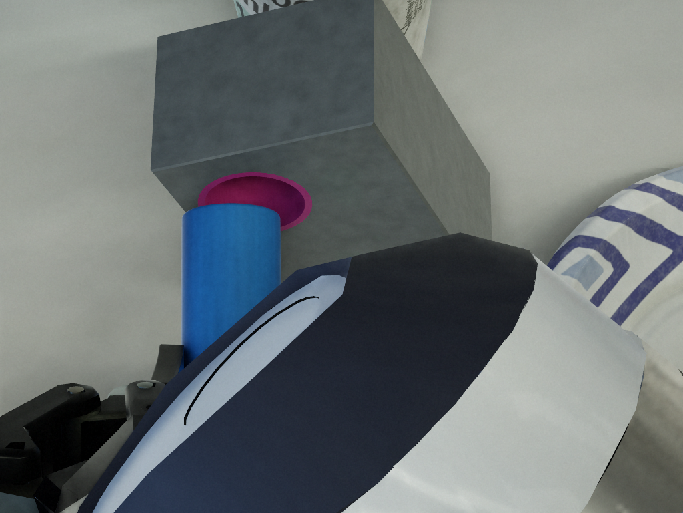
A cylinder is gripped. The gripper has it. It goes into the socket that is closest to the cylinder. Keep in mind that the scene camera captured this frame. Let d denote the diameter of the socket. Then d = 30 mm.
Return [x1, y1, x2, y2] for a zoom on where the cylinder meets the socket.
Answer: [120, 130, 360, 370]
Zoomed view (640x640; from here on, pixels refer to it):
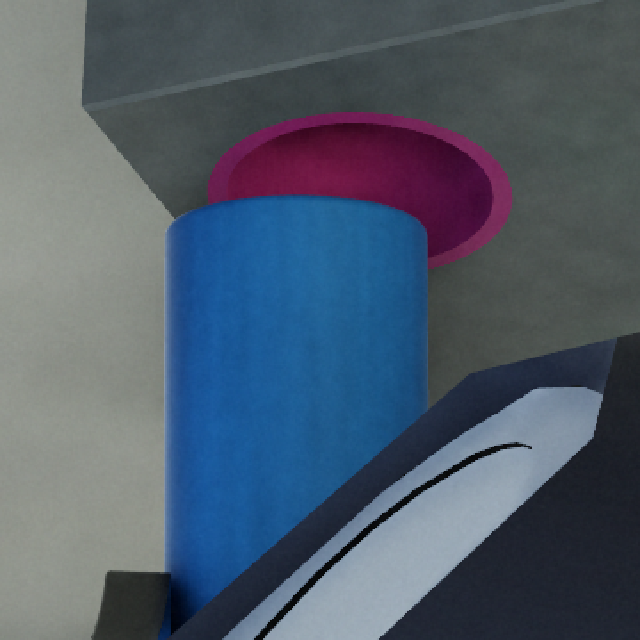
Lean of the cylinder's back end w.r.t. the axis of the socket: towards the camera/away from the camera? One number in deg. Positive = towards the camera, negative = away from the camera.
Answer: -16
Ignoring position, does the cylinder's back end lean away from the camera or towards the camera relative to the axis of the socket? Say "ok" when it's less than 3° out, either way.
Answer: Away
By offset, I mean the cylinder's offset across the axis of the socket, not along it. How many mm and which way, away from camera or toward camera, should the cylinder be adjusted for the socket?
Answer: 2 mm away from the camera.
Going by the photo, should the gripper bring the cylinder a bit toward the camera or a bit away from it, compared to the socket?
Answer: A bit away from the camera, 2 mm.
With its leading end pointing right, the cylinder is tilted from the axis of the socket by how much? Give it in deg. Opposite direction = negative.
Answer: -2
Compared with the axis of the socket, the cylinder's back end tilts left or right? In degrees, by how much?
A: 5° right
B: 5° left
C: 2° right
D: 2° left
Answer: C
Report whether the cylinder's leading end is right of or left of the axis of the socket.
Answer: Left
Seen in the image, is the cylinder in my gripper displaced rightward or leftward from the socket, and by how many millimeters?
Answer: Leftward, 7 mm
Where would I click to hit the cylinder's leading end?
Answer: (296, 228)
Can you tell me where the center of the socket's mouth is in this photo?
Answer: (360, 196)
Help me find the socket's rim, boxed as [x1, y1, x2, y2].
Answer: [226, 123, 492, 266]
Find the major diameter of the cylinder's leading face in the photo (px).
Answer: 263 px
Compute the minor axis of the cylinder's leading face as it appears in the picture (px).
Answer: 71 px
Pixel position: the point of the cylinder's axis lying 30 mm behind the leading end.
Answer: (296, 490)
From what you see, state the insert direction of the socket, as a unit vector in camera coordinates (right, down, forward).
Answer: [0.01, -0.85, 0.52]
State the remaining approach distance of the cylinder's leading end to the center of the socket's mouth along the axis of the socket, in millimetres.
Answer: 6 mm
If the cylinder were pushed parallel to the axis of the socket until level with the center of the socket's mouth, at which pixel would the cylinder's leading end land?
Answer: (297, 185)
